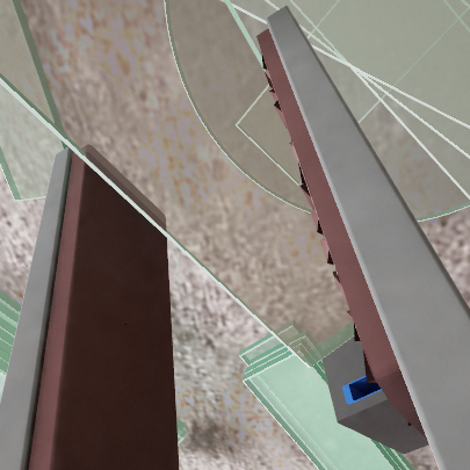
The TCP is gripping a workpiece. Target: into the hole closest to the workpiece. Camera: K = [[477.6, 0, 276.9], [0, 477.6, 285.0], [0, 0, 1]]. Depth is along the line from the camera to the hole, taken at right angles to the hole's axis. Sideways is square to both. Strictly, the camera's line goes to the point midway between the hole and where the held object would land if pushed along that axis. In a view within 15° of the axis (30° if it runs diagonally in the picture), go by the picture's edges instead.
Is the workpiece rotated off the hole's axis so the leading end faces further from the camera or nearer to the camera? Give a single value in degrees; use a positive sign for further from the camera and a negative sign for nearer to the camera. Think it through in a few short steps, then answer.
Leading end at x=350, y=331
50 mm back along its center line: x=260, y=217
If it were straight, that would be at x=225, y=236
The difference has a component of 13.6 px nearer to the camera
At about 2.99 px/mm, that's 13.6 / 2.99 = 4.5 mm
Its back end leans asin(4.5 / 50) = 5° that way, so its leading end points further from the camera
Answer: 5
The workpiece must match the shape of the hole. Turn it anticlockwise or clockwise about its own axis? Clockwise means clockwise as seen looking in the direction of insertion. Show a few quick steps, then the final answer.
Across its leading end, its midline runs from x=305, y=363 to x=395, y=298
Matched to the hole, that would run from x=301, y=351 to x=402, y=309
So it's rolled about 16° anticlockwise
Answer: clockwise
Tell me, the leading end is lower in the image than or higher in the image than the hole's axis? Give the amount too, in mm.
higher, 1.7 mm
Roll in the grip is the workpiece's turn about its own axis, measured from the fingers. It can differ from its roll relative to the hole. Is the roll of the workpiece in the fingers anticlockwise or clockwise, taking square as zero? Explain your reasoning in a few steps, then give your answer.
Across its leading end, its midline runs from x=305, y=363 to x=395, y=298
Square in the fingers, that would run from x=301, y=351 to x=402, y=308
So it's rolled about 15° anticlockwise
Answer: anticlockwise
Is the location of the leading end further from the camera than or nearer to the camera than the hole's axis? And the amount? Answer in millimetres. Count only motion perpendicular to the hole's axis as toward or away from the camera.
further, 5.7 mm
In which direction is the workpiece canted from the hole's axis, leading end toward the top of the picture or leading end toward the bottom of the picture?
down
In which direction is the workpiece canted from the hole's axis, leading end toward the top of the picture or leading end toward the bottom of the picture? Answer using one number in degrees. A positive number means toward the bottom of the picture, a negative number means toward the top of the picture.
8
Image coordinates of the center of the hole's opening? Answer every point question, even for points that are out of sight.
x=395, y=372
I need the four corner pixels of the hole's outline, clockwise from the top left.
x=348, y=384, x=441, y=341, x=448, y=358, x=353, y=401
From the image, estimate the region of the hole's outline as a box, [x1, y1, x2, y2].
[348, 341, 448, 401]
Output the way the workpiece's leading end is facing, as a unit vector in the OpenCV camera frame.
[0.46, 0.50, 0.73]
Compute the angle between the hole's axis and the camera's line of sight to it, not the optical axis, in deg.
30 degrees
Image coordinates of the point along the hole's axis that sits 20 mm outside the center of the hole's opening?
x=362, y=348
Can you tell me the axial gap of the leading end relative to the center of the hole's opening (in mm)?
21.1 mm
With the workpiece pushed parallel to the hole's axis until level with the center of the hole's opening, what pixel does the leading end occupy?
x=385, y=357
